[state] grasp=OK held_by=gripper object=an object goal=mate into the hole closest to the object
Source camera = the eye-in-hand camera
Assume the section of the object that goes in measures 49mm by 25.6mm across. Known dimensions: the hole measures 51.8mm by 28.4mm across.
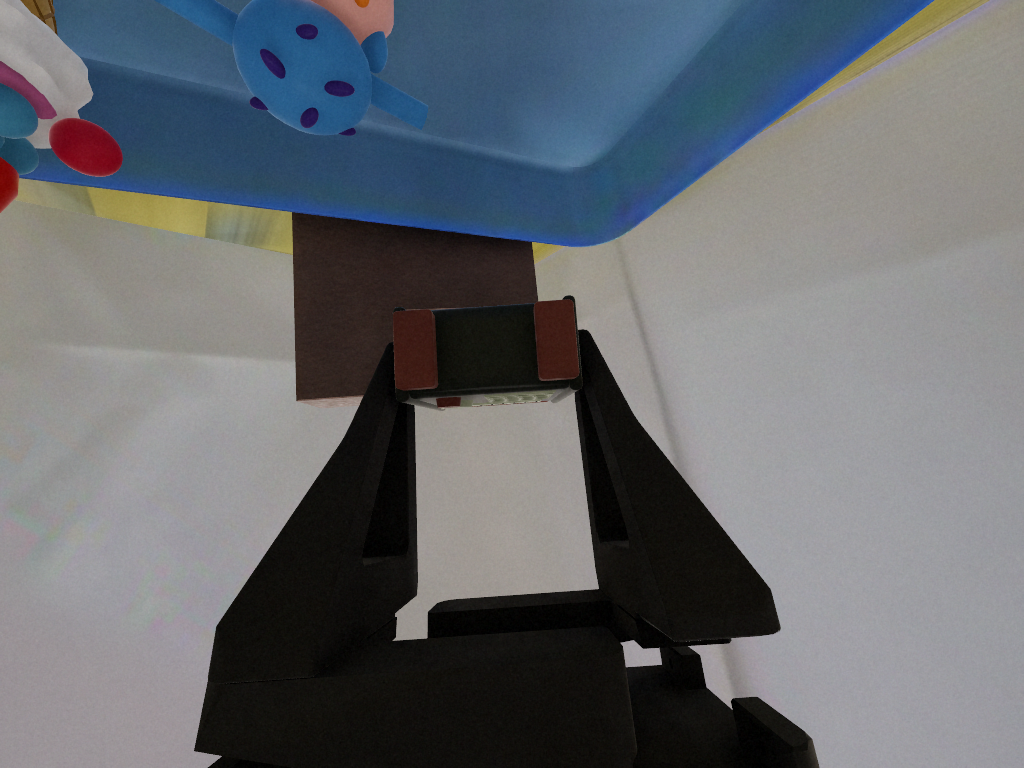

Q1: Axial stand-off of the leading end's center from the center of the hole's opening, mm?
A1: 20.2 mm
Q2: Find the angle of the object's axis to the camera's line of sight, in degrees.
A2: 8°
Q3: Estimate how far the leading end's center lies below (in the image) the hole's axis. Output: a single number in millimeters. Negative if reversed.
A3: 21.1
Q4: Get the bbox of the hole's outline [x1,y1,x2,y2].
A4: [395, 306, 512, 371]
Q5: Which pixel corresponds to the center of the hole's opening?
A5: (455,337)
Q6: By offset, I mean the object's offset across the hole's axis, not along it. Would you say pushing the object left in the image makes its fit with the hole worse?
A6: No
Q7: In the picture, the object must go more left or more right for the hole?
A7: More left
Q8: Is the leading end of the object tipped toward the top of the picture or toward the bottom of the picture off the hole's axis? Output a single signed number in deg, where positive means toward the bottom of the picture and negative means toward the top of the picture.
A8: -2
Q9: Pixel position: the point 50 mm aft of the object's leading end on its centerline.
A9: (488,353)
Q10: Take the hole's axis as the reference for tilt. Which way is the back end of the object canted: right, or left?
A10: It's canted left.
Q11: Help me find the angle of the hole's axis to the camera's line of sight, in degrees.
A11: 15°
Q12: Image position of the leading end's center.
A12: (496,376)
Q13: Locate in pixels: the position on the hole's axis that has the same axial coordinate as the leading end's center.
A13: (456,324)
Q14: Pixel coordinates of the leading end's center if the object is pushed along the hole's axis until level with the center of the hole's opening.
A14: (490,383)
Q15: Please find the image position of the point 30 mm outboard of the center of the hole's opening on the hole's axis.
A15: (457,317)
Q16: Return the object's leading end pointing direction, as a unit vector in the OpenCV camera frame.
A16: [0.01, 0.11, 0.99]
